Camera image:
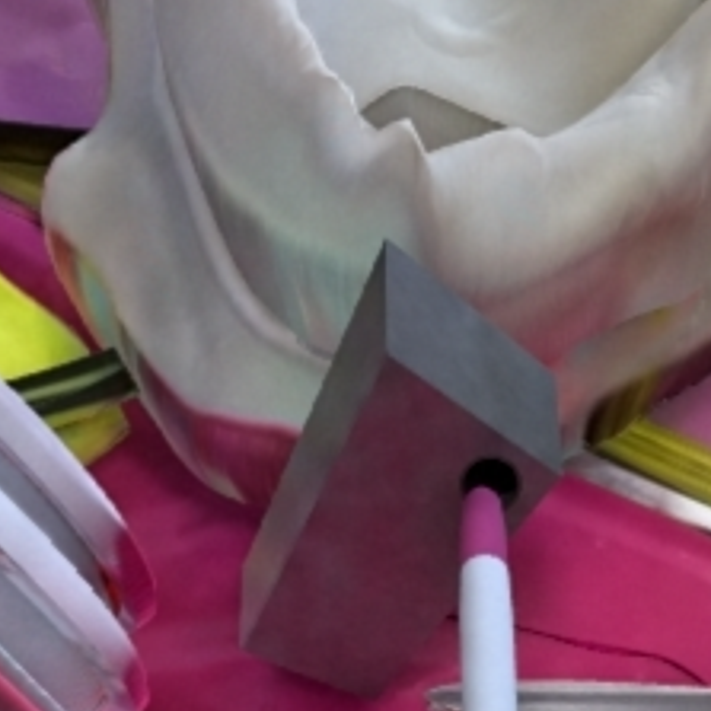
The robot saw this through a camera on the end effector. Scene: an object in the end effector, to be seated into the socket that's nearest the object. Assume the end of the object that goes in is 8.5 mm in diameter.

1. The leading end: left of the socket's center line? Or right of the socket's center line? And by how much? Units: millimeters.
Left, 1.8 mm

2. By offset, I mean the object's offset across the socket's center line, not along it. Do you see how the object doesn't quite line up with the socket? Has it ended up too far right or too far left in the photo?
It's ended up too far left.

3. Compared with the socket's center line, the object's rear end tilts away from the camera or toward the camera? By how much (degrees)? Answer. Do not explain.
0 deg

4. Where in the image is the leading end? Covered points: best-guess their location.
(481, 496)

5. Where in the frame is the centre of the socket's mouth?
(490, 485)

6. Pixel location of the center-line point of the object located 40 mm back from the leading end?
(488, 689)

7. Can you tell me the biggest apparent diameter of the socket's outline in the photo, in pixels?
55 px

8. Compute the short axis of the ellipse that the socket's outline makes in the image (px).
52 px

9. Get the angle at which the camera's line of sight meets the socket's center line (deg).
41 deg

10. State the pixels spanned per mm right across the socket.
5.4

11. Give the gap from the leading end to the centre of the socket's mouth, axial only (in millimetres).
2.7 mm

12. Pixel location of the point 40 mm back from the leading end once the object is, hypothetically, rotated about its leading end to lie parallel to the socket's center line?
(489, 689)

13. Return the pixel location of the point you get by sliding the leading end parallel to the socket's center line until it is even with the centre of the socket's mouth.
(481, 485)
